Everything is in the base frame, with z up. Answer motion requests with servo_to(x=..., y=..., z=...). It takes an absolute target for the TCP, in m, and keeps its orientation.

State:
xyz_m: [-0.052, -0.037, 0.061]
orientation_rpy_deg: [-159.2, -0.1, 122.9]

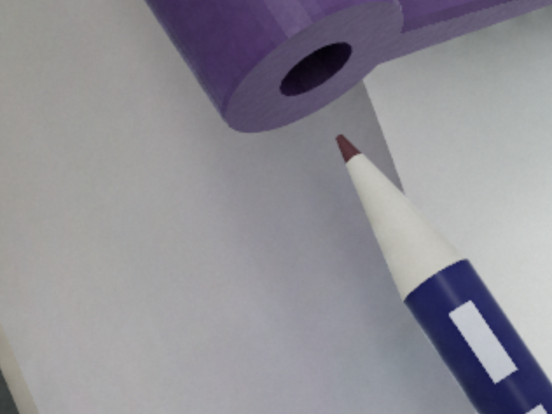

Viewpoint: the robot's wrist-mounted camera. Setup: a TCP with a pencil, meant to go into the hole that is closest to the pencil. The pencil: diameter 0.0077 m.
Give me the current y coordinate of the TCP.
-0.037 m
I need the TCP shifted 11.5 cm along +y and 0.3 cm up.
servo_to(x=-0.052, y=0.078, z=0.064)
